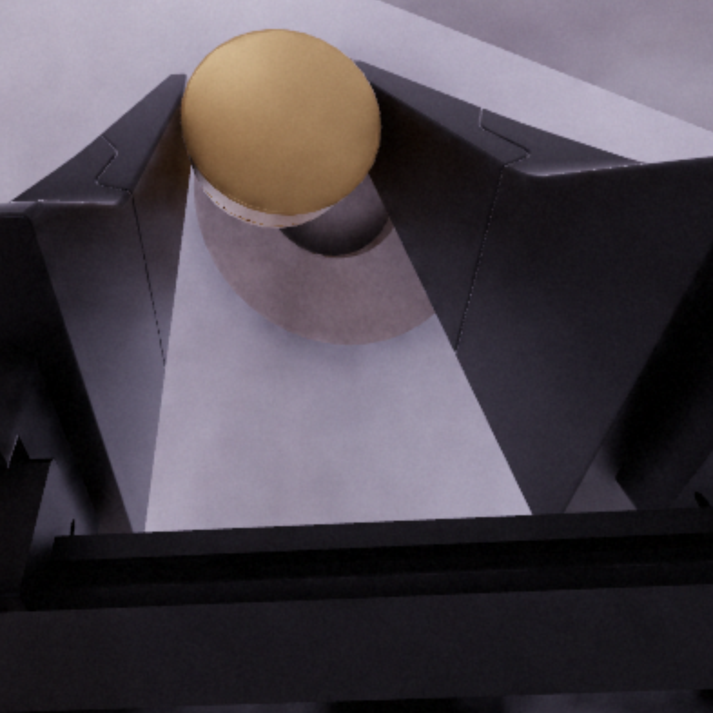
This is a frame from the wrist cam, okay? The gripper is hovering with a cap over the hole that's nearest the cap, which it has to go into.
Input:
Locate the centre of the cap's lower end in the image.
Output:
x=269, y=143
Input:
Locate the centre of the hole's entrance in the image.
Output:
x=330, y=184
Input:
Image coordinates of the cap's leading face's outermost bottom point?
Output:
x=274, y=230
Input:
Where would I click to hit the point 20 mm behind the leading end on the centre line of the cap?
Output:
x=277, y=116
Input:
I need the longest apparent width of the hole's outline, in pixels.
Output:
148 px
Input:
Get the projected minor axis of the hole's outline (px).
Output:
133 px
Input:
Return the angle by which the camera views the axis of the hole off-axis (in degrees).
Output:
10.4°
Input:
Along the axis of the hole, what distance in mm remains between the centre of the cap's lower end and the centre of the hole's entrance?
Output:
Hard to tell when looking along the axis: about 26 to 40 mm. A look from the side would settle it.
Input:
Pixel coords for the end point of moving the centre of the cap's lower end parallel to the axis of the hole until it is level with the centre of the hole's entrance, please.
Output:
x=266, y=161
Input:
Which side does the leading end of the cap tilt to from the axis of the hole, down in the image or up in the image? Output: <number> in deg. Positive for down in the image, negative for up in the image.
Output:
+5.3
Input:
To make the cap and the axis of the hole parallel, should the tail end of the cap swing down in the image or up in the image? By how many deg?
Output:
down, 5.3°
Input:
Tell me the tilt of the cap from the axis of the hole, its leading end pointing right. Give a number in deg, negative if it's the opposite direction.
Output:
-2.7
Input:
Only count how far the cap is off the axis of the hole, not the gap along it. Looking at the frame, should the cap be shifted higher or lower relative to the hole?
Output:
Lower
